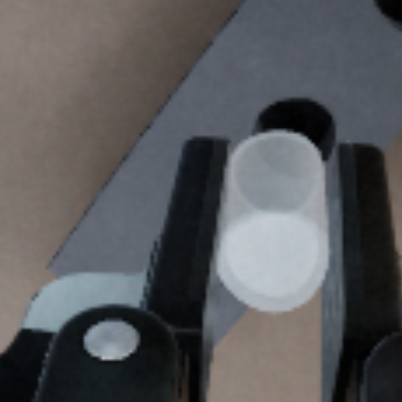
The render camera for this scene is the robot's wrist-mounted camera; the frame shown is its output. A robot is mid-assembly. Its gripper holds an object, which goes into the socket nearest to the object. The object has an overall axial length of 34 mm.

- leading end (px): (276, 175)
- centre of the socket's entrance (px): (295, 137)
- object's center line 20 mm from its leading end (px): (274, 219)
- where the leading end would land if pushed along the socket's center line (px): (283, 118)
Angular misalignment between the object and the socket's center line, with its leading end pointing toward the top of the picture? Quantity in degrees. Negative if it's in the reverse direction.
0
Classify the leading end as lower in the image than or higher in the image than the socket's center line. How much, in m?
0.004 m higher
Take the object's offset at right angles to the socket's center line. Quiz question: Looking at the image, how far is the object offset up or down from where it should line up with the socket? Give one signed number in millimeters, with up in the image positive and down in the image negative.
+4 mm
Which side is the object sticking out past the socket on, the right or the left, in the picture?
left
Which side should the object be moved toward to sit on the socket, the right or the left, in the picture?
right
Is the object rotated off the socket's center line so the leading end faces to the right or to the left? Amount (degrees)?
1 deg left
